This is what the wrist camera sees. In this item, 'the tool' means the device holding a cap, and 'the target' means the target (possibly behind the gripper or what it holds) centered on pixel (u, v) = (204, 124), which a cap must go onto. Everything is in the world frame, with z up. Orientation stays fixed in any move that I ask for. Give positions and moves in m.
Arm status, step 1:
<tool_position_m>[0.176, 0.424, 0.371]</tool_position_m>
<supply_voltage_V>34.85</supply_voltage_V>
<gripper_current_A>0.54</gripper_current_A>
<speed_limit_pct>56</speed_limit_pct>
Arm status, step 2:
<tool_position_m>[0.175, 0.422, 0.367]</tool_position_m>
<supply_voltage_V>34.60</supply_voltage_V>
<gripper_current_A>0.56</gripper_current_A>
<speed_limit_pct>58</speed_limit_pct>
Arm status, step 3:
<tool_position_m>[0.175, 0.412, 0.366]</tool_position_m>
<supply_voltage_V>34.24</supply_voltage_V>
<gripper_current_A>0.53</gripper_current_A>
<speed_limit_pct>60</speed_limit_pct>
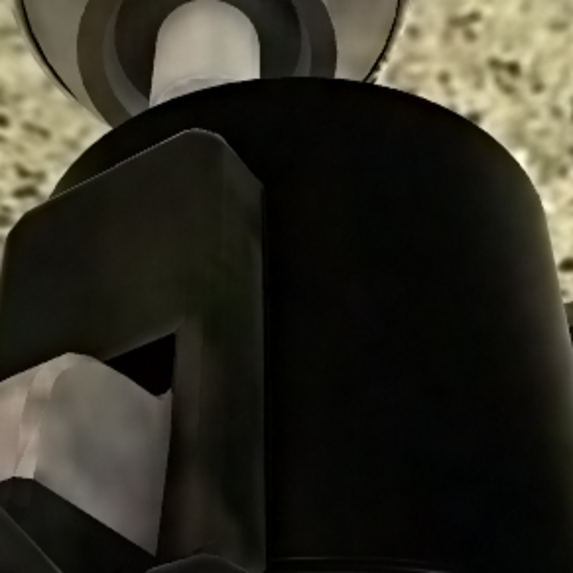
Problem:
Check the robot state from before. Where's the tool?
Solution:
[0.175, 0.412, 0.366]

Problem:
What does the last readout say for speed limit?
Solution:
60%

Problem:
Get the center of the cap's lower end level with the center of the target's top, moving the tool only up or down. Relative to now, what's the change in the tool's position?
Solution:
[0.000, 0.000, -0.017]

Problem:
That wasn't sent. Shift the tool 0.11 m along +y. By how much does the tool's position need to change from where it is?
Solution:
[0.000, 0.110, 0.000]
